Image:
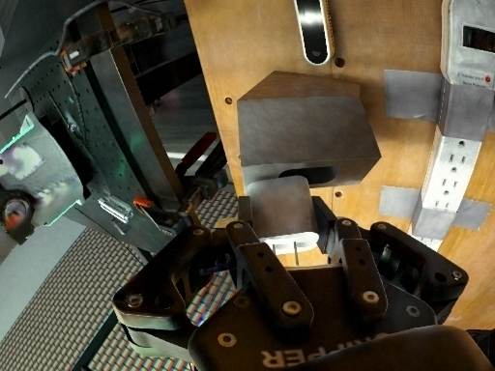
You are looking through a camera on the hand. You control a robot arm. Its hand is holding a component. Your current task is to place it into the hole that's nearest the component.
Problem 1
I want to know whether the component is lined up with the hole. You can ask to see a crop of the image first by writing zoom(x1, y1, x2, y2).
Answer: zoom(160, 120, 380, 340)
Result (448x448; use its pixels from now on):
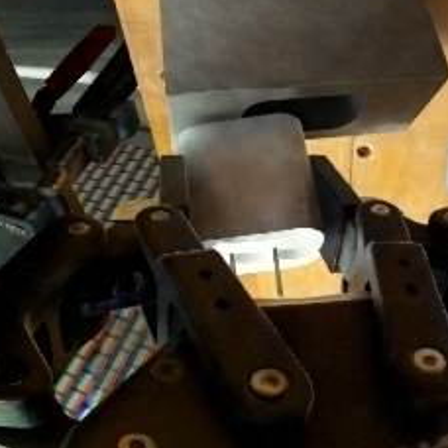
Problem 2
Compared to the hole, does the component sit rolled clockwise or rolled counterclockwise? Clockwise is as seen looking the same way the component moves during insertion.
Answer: Counterclockwise
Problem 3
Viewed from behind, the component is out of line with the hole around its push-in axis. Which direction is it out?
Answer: Counterclockwise
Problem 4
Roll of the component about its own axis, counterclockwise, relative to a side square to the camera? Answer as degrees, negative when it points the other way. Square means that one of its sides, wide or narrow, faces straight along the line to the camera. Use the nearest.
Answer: +2
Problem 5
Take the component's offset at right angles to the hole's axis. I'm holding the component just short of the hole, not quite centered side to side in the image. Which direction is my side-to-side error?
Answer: Leftward.
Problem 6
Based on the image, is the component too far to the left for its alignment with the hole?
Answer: Yes
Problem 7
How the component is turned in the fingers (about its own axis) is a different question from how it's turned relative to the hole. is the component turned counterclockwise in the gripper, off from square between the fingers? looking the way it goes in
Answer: yes
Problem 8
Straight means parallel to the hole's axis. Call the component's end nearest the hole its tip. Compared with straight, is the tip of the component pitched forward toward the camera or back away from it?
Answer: The tip is pitched back away from the camera.
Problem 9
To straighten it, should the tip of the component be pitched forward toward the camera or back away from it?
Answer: The tip should be pitched forward toward the camera.
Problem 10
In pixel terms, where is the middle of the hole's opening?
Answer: x=302, y=116
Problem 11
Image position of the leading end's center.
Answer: x=240, y=143
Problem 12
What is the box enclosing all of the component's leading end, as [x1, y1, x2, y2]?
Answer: [177, 112, 301, 170]
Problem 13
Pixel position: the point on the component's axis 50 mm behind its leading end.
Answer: x=256, y=281
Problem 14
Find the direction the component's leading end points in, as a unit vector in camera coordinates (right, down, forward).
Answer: [-0.03, -0.78, 0.62]
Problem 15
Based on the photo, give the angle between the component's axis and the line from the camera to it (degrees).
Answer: 53°
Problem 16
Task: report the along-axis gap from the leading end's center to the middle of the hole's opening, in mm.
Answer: 7.3 mm
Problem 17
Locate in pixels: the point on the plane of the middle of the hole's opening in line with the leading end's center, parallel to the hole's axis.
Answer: x=238, y=124
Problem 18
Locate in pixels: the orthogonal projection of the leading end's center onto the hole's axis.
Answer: x=306, y=135
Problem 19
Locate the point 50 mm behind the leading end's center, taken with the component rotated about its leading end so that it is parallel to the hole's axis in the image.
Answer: x=258, y=291
